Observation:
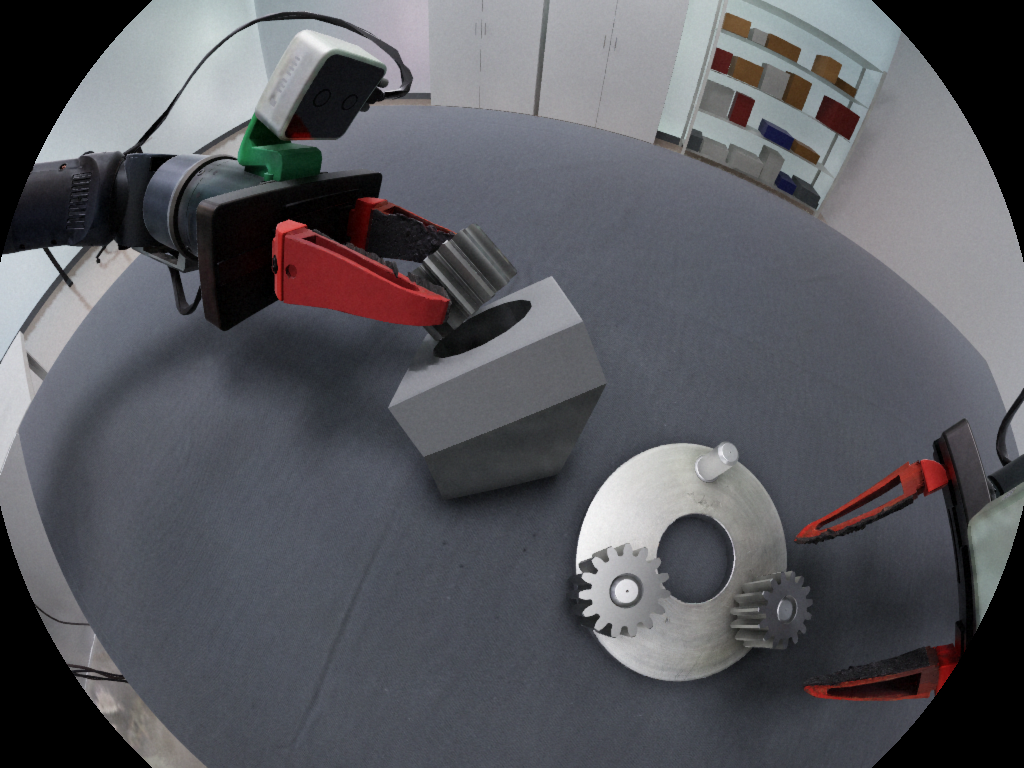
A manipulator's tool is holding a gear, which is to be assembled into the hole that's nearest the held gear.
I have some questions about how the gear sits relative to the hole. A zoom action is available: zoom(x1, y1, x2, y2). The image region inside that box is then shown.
zoom(400, 230, 580, 410)
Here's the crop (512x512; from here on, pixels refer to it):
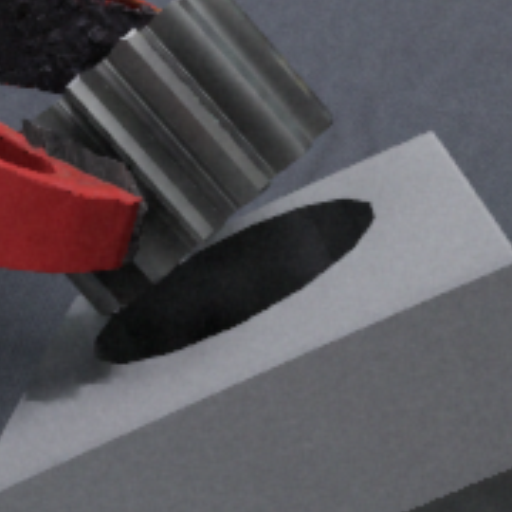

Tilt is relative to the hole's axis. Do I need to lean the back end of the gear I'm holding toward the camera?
Yes.

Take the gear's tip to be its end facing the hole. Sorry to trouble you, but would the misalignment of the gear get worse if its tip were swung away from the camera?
No

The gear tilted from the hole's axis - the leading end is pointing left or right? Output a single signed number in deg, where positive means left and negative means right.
-13

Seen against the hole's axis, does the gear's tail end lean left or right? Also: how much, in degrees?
13 degrees left

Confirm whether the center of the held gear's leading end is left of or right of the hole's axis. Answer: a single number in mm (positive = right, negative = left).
2.3

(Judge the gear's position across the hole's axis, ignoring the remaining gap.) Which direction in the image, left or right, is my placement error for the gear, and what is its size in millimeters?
Right, 2.3 mm

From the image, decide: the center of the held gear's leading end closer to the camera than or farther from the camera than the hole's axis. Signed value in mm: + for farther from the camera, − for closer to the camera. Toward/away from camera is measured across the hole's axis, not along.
-1.5

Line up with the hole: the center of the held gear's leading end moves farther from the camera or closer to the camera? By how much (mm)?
1.5 mm farther
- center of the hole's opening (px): (230, 274)
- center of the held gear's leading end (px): (217, 215)
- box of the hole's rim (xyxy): [94, 199, 373, 363]
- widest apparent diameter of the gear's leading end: 303 px
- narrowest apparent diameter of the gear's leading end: 23 px
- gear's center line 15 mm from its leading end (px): (146, 134)
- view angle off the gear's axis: 86 degrees
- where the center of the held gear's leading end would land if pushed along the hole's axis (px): (246, 269)
